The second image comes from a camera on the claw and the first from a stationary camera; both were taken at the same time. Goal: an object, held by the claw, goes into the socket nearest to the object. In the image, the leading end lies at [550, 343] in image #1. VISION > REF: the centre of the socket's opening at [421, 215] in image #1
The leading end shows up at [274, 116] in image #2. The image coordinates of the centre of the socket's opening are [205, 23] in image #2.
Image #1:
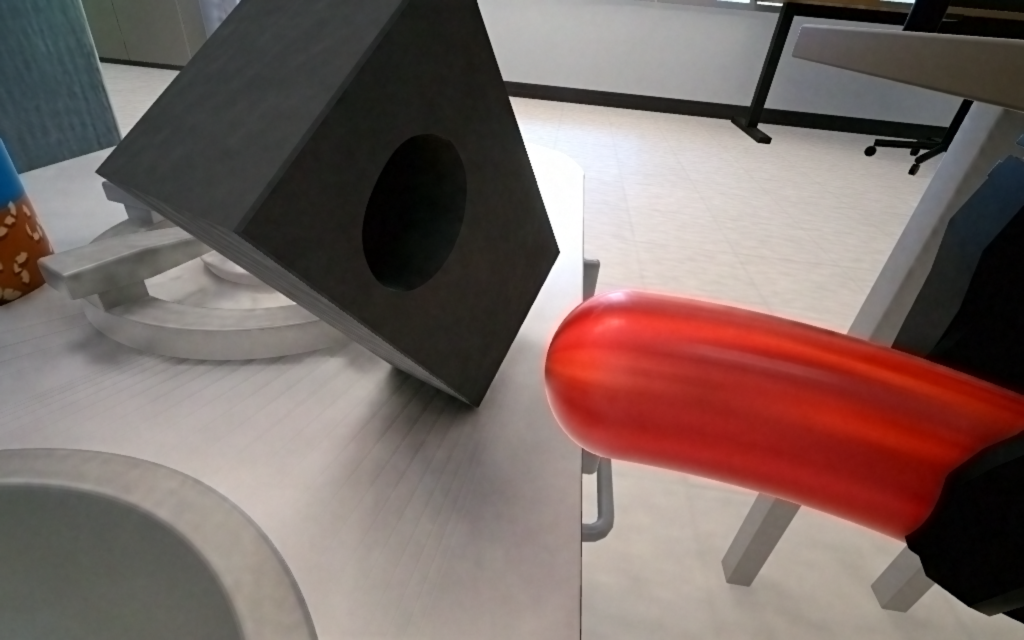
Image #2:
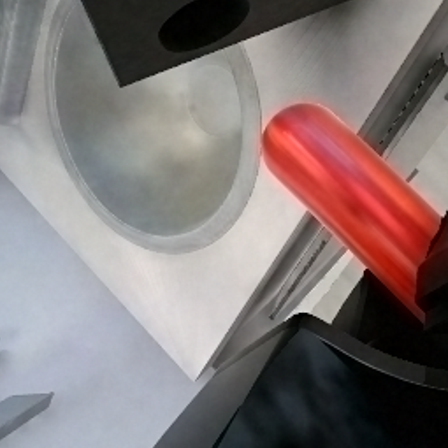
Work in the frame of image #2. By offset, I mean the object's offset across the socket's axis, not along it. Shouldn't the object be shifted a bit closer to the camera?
Yes

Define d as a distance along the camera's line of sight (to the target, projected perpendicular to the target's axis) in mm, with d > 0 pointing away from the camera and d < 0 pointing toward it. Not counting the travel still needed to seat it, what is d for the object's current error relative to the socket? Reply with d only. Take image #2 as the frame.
12

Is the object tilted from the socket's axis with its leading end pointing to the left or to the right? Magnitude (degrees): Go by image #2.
15.4° left
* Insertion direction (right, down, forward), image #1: [-0.85, -0.34, 0.40]
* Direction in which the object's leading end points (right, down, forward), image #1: [-0.92, -0.36, 0.14]
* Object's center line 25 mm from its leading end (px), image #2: [333, 174]
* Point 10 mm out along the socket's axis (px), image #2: [223, 55]
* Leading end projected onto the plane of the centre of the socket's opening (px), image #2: [227, 33]
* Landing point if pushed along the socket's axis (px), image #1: [408, 285]
